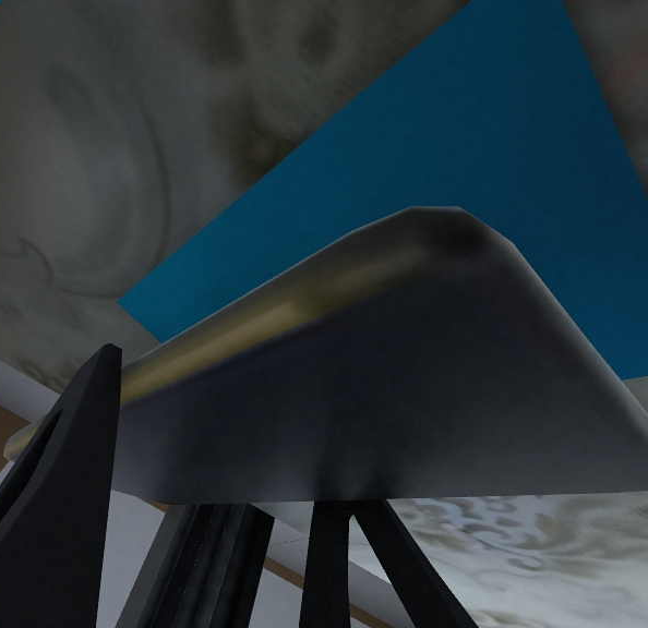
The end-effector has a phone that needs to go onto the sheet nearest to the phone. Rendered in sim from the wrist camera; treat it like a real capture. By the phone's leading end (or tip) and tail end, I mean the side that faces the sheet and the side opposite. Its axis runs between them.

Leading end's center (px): (223, 437)
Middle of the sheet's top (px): (335, 323)
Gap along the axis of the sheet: 44.6 mm
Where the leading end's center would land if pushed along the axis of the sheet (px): (264, 331)

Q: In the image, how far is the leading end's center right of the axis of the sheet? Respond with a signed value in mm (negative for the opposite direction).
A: -22.4

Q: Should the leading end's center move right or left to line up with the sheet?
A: Right

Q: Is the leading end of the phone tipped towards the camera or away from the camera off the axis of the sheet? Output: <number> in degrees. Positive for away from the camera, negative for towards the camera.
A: -9.9

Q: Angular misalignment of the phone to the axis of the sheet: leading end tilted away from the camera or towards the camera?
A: Towards

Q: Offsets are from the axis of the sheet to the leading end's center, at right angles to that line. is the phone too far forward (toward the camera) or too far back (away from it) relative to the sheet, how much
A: too far back, 14.0 mm

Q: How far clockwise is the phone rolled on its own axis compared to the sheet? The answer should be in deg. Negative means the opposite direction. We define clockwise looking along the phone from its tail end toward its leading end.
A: -1.3

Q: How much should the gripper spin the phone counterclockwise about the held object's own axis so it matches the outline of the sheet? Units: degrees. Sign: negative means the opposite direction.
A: -1.3

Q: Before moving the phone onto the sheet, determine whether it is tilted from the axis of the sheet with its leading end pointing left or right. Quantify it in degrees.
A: 11.8 degrees left

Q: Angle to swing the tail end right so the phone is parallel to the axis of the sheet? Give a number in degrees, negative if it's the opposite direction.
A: -11.8
